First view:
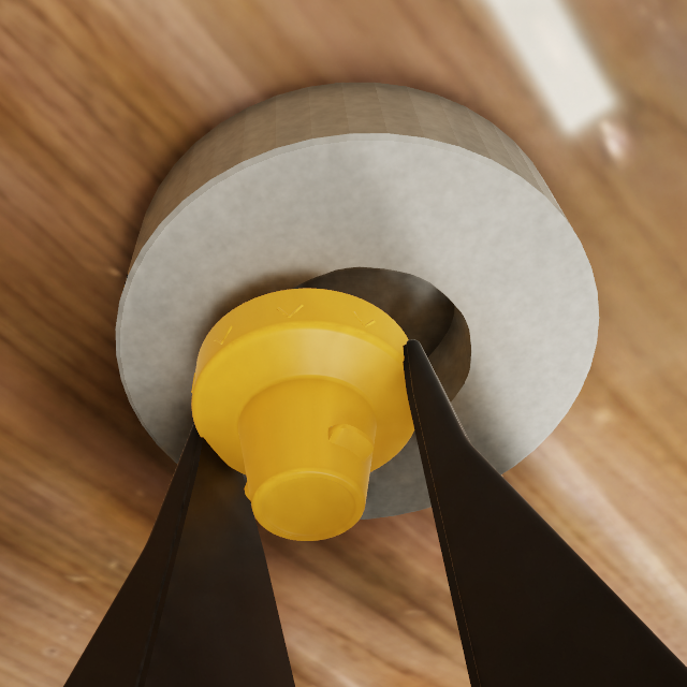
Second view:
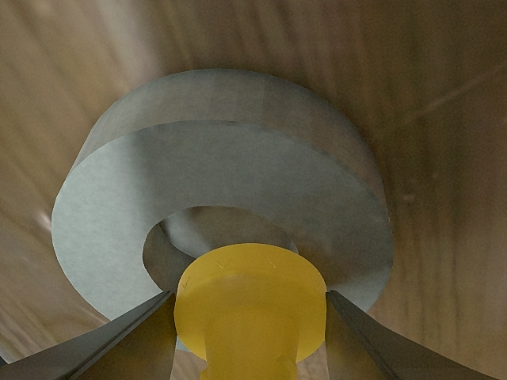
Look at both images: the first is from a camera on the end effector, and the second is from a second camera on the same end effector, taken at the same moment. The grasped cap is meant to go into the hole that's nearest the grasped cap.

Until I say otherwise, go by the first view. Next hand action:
Swing the grasped cap's rear end 3 deg to the near side, pivoting on its leading end. Move the grasped cap 10.3 mm right and 2.7 mm to the far side. Then guide it straight in.
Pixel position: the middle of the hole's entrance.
[360, 363]
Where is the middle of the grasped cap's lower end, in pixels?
[306, 375]
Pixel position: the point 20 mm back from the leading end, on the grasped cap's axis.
[308, 457]
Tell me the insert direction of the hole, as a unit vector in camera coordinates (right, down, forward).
[-0.06, -0.60, 0.80]
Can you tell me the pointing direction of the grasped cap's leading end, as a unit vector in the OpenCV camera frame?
[-0.05, -0.64, 0.76]
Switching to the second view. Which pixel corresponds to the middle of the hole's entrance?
[221, 264]
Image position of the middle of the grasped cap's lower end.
[252, 296]
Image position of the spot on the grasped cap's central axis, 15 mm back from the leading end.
[250, 343]
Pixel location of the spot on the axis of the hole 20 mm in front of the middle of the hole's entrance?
[213, 325]
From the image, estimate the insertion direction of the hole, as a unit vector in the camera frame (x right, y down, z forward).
[0.06, -0.65, 0.76]
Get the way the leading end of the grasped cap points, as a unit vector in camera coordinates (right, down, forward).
[0.02, -0.61, 0.79]
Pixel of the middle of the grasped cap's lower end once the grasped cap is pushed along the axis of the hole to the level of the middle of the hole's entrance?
[253, 280]
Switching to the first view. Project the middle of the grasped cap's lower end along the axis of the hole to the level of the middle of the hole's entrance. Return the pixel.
[306, 356]
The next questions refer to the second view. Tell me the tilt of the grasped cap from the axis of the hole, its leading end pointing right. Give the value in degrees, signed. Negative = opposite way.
-2
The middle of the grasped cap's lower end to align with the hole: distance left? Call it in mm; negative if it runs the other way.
9.3
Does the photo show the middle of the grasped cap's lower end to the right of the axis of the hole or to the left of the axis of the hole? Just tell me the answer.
Right
